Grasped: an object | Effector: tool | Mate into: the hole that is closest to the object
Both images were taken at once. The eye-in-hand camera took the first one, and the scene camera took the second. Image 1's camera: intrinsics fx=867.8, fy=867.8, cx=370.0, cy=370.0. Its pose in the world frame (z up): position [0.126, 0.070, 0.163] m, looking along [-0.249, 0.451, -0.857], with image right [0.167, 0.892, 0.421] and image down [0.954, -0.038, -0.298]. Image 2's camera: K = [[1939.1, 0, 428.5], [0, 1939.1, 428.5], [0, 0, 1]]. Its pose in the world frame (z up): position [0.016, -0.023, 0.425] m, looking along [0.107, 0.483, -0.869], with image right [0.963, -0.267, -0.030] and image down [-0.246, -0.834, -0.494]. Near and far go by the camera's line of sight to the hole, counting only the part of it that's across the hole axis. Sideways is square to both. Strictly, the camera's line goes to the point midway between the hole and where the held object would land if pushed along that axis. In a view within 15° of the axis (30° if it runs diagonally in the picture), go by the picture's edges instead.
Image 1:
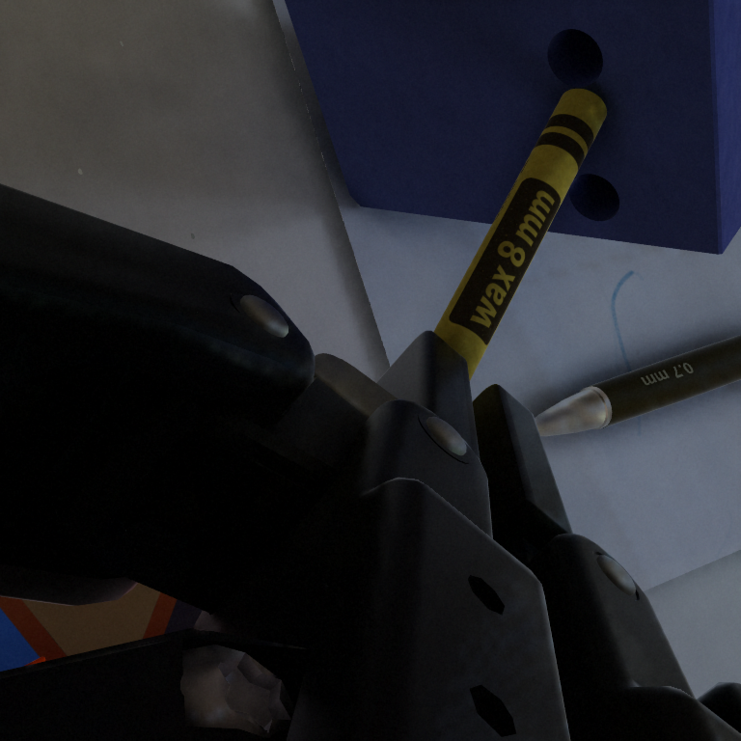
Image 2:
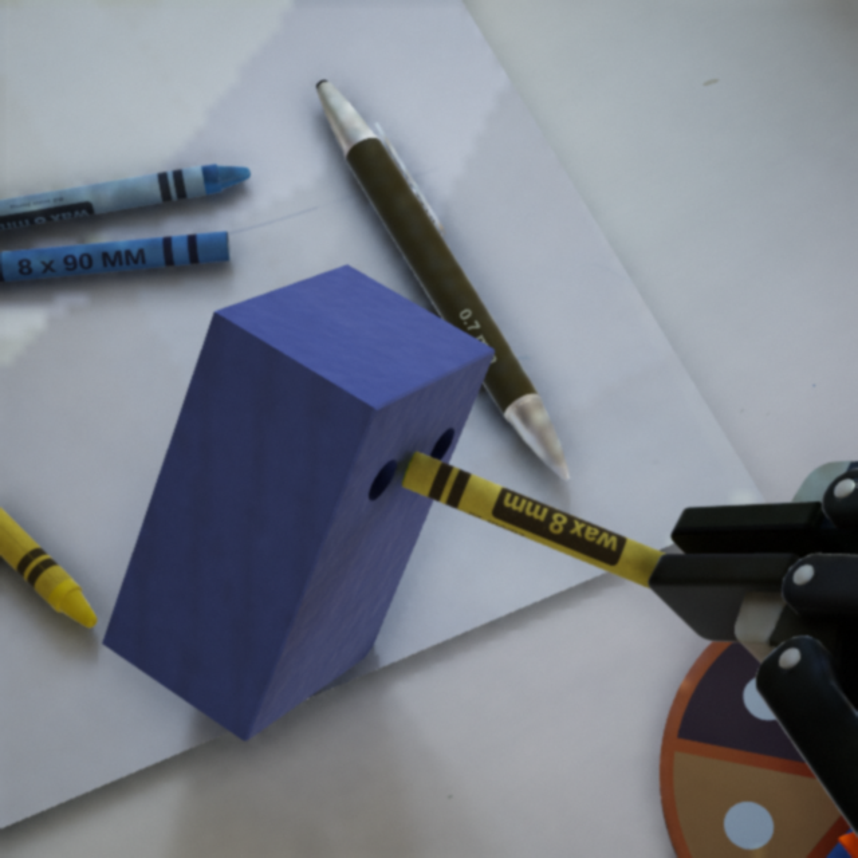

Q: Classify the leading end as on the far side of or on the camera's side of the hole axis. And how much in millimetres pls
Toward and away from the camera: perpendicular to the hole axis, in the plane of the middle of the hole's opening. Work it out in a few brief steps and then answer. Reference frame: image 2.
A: Image 2: leading end at (408, 468), hole at (382, 480)
Image 1: leading end at (584, 105), hole at (574, 58)
Let g be the gap along the axis, d the offset away from image 2's camera, and s the offset downward in image 2
s ≈ -4.9 mm
In image 2 it looks 3.3 mm out along the axis: 0.95 g + 0.31 d = 3.3
In image 1 it looks 3.7 mm out along the axis: 0.6 g + 0.74 d + 0.31 s = 3.7
Solving: g = 1.6 mm, d = 5.8 mm
=> far side, 5.8 mm
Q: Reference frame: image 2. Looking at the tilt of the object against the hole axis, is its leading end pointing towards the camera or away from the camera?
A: towards
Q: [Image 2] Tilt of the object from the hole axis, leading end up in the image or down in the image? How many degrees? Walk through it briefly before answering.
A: Leading end at (408, 468)
50 mm back along its center line: (629, 559)
If it were straight, that would be at (609, 591)
The difference has a component of 38.5 px up in the image
At about 4.87 px/mm, that's 38.5 / 4.87 = 7.9 mm
Its tail end leans asin(7.9 / 50) = 9° that way, so its leading end points down in the image
=> down, 9°
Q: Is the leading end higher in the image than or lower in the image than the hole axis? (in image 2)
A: higher
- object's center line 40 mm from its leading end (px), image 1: (483, 296)
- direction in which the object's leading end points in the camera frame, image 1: [0.46, -0.82, 0.33]
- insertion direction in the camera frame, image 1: [0.59, -0.63, 0.51]
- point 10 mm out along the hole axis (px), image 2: (422, 504)
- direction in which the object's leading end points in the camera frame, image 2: [-0.92, -0.38, 0.06]
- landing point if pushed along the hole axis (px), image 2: (402, 464)
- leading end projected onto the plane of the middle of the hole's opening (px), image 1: (588, 100)
